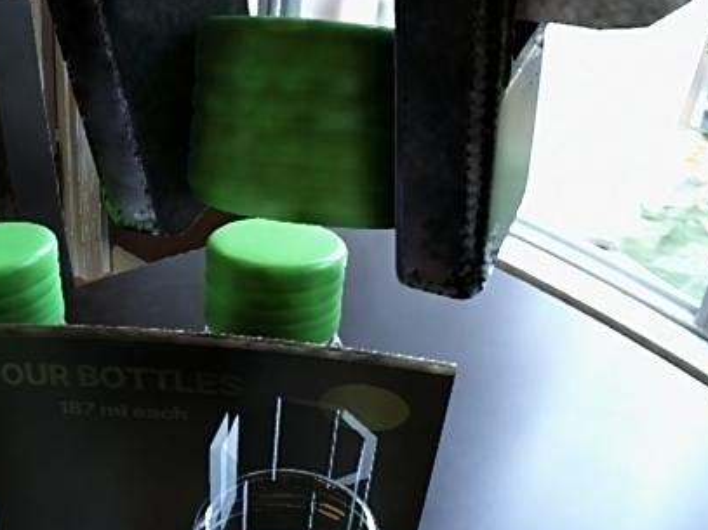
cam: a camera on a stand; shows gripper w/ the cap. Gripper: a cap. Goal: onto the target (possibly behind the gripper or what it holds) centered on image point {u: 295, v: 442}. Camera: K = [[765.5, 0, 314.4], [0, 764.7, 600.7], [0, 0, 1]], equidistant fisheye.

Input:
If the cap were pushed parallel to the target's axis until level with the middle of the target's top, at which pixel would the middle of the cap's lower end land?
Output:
(294, 440)

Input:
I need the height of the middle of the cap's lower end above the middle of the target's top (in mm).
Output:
30.7

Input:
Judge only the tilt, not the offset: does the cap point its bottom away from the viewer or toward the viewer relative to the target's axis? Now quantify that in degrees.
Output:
7 deg toward

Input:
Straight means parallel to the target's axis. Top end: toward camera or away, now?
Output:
away

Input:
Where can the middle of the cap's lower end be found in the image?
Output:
(317, 197)

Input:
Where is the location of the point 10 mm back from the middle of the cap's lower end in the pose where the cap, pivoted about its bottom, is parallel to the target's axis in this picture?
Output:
(327, 102)

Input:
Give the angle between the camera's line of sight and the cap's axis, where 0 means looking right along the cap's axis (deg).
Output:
78

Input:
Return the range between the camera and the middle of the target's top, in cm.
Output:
9.3 cm

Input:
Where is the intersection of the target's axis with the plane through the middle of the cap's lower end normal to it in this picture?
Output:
(317, 199)

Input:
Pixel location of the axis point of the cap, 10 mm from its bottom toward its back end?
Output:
(327, 100)

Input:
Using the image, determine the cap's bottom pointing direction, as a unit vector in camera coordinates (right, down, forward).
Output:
[-0.10, 0.74, 0.67]

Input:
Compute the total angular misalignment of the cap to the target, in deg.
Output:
7
